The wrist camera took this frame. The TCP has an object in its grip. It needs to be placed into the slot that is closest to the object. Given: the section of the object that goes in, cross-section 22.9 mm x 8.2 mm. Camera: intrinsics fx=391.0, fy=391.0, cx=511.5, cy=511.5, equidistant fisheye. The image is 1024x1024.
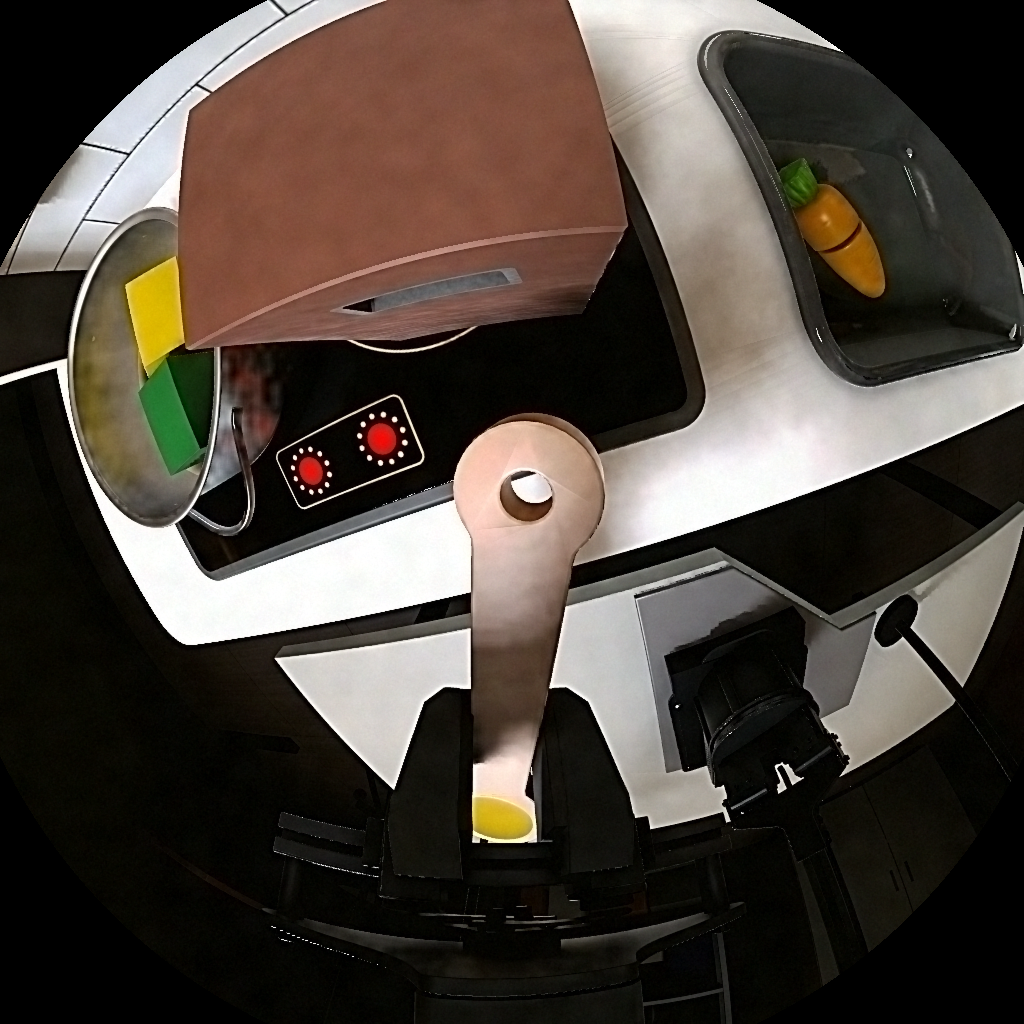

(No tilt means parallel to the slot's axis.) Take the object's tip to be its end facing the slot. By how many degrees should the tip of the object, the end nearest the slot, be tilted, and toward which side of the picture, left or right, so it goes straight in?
11° to the left
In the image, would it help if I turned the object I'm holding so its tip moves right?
No
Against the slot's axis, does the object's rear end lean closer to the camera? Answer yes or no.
no
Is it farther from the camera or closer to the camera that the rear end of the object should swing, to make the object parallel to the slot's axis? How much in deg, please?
closer, 2 degrees
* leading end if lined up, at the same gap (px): [446, 421]
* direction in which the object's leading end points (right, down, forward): [0.07, -0.92, -0.39]
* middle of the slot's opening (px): [426, 292]
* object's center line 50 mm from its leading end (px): [513, 667]
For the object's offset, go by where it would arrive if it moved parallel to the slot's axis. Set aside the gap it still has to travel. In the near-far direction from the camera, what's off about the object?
It's too near the camera.
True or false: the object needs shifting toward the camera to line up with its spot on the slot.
False
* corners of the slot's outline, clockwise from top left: [340, 308], [500, 270], [510, 283], [371, 312]
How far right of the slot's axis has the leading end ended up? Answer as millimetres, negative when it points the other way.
14.1
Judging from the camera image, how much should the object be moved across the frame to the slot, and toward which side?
14.1 mm toward the left
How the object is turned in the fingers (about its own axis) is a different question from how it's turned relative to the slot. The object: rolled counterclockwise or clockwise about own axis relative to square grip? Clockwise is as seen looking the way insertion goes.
counterclockwise
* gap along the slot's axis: 22.1 mm
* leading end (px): [536, 416]
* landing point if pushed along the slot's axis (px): [518, 267]
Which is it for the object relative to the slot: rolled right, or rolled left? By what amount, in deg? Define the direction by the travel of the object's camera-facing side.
left, 5 degrees
